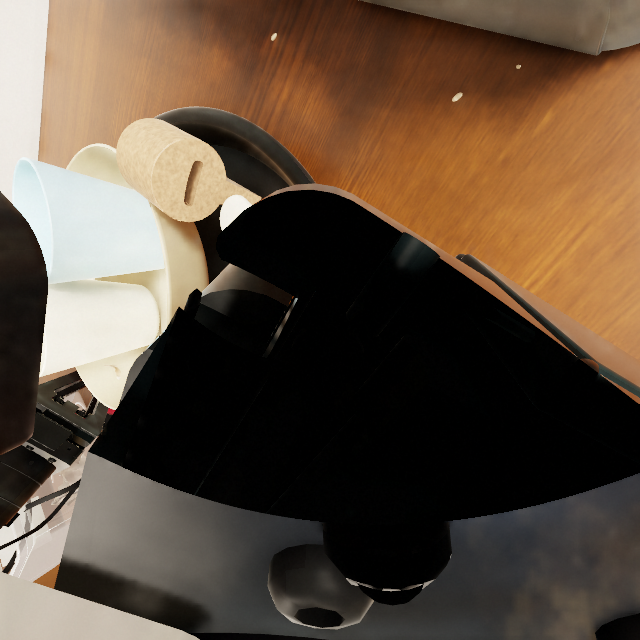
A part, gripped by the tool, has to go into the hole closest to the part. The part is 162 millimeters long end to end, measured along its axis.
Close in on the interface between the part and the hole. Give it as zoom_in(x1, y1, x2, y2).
zoom_in(130, 140, 250, 260)
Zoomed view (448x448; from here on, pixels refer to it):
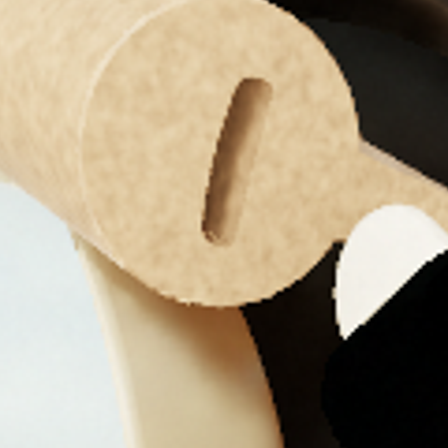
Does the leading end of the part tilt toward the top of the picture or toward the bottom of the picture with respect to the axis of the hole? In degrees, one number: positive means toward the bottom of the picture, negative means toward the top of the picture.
-8.1
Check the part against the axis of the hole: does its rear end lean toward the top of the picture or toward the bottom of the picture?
Down
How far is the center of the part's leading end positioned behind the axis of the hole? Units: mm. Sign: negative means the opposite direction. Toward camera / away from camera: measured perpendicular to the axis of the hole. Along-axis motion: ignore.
8.1
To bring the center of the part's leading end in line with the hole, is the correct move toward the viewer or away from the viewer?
Toward
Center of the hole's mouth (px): [233, 163]
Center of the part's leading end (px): [350, 250]
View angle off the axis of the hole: 34.3 deg
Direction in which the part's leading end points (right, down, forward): [-0.64, -0.65, 0.40]
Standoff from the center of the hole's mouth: 19.1 mm
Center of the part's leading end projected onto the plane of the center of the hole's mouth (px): [273, 200]
